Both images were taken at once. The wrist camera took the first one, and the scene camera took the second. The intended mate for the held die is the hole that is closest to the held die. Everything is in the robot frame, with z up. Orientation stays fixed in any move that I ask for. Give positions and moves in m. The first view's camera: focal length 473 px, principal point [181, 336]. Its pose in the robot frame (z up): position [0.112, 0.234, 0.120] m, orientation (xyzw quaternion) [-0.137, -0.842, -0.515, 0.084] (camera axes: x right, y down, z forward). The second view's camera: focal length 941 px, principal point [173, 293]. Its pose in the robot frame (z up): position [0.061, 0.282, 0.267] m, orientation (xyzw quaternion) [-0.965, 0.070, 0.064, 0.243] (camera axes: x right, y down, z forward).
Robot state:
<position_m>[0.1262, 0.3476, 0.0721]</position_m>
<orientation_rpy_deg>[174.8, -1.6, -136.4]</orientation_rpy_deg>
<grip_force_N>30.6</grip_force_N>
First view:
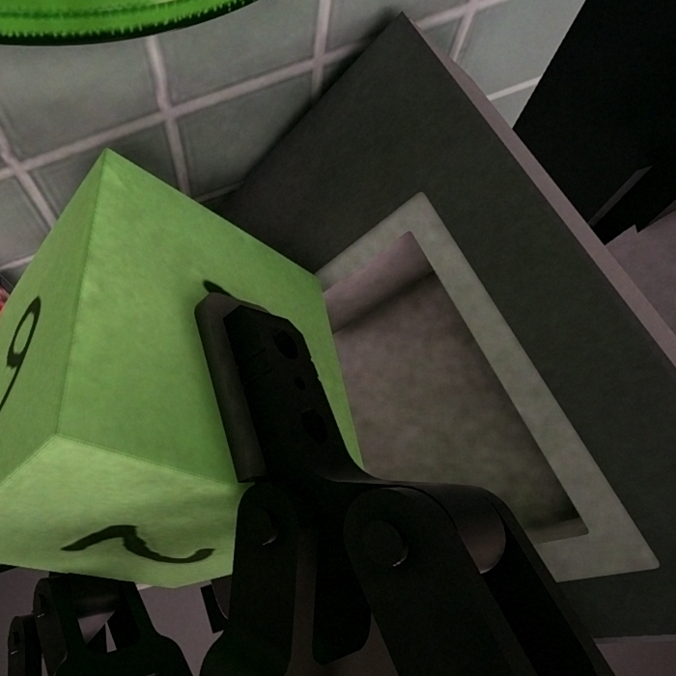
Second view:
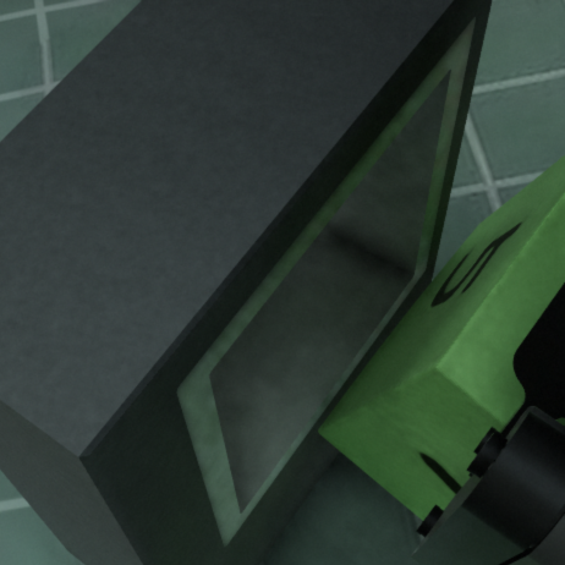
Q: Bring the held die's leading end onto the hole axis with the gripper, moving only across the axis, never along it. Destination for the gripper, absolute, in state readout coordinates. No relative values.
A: [0.1095, 0.3300, 0.0793]
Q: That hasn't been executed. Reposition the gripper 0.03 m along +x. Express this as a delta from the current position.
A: [0.0300, 0.0000, 0.0000]
